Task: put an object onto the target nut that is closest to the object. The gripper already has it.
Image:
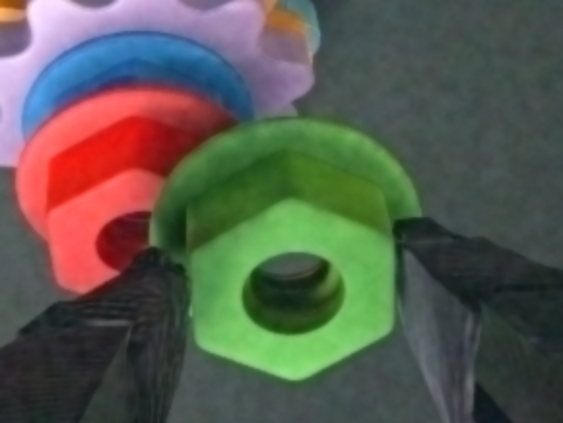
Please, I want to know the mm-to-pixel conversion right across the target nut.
7.6
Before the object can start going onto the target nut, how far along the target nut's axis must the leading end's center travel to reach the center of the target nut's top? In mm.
4.7 mm
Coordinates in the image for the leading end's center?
(285, 228)
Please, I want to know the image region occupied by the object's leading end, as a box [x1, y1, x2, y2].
[149, 112, 419, 334]
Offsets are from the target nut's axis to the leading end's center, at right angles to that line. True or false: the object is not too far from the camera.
True
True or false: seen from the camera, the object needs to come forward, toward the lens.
False
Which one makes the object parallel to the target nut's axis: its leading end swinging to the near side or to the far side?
near side
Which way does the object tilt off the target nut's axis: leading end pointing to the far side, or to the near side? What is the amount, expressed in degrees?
far side, 11.1 deg
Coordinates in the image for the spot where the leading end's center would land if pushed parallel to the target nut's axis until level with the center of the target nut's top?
(281, 201)
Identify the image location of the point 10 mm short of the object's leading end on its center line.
(291, 278)
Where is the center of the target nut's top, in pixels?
(142, 245)
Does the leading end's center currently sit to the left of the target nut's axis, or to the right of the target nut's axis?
right
